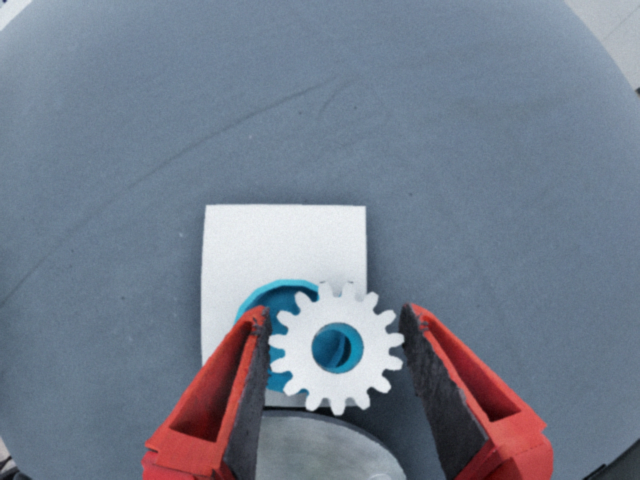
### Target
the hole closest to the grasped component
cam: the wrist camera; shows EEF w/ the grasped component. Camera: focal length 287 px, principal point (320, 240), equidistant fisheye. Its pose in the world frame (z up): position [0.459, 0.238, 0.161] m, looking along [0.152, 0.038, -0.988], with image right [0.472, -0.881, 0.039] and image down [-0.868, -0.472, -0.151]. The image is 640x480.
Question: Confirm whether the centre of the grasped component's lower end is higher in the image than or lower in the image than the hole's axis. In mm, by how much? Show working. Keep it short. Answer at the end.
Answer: Leading end at (331, 348), hole at (291, 338)
Gap along the axis ≈ 9.5 mm
Pushed straight in, it lands at (329, 343)
Its miss has a component of 5.3 px down in the image
Scale that way ≈ 2.32 px/mm
Offset = 5.3 / 2.32 = 2.3 mm
Answer: Lower, 2.3 mm

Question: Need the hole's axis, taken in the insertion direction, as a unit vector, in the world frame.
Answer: [0.00, 0.00, -1.00]

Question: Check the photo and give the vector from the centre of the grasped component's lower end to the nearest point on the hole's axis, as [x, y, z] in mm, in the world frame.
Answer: [-5.6, 15.2, 0.0]

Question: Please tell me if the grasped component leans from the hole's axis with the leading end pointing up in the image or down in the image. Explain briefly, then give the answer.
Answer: Leading end at (331, 348)
20 mm back along its center line: (336, 348)
If it were straight, that would be at (336, 362)
The difference has a component of 14.1 px up in the image
At about 2.99 px/mm, that's 14.1 / 2.99 = 4.7 mm
Its back end leans asin(4.7 / 20) = 14° that way, so its leading end points down in the image
Answer: Down

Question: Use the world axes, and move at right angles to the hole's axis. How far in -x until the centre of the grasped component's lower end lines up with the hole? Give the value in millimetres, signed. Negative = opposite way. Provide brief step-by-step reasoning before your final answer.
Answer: Move right ≈ -16.1 mm, along [0.47, -0.88, 0.00]
Move down in the image ≈ -2.3 mm, along [-0.88, -0.47, 0.00]
x: -16.1 × 0.47 + -2.3 × -0.88 = -5.5 mm
Answer: 5.5

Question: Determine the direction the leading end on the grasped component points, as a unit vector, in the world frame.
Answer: [-0.20, -0.12, -0.97]
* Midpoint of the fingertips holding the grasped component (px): (333, 329)
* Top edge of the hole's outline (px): (291, 284)
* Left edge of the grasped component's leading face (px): (276, 348)
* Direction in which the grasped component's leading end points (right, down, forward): [-0.03, 0.38, 0.92]
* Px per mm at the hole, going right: 2.4
